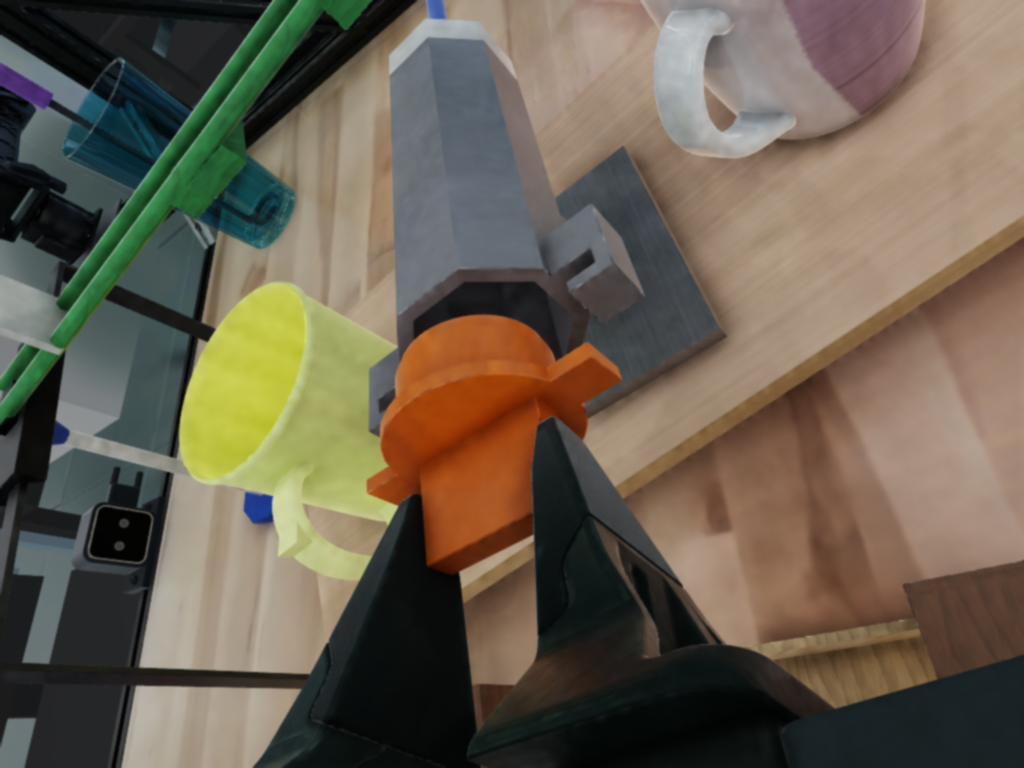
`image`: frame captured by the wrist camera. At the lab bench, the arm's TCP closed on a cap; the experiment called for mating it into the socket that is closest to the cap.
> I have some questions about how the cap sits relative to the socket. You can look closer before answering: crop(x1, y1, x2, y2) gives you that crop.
crop(220, 220, 650, 650)
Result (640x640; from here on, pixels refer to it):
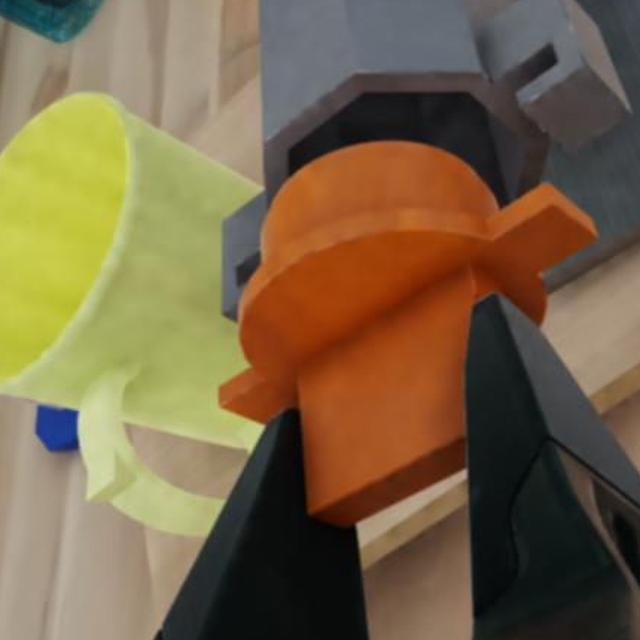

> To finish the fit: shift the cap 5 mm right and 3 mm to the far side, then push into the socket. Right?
No. Tilt the cap's tail end 3 degrees to the near side, pivoting on its leading end. Then make that move, and guide it straight in.
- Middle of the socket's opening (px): (406, 183)
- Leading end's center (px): (379, 218)
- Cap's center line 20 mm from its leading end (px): (394, 318)
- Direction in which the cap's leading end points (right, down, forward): [-0.15, -0.77, 0.62]
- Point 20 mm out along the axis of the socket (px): (421, 272)
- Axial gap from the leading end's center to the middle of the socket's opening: 10 mm
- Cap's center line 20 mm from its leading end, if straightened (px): (392, 314)
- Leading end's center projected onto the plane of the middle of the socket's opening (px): (373, 176)
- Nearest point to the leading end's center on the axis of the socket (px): (413, 224)
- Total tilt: 3 degrees
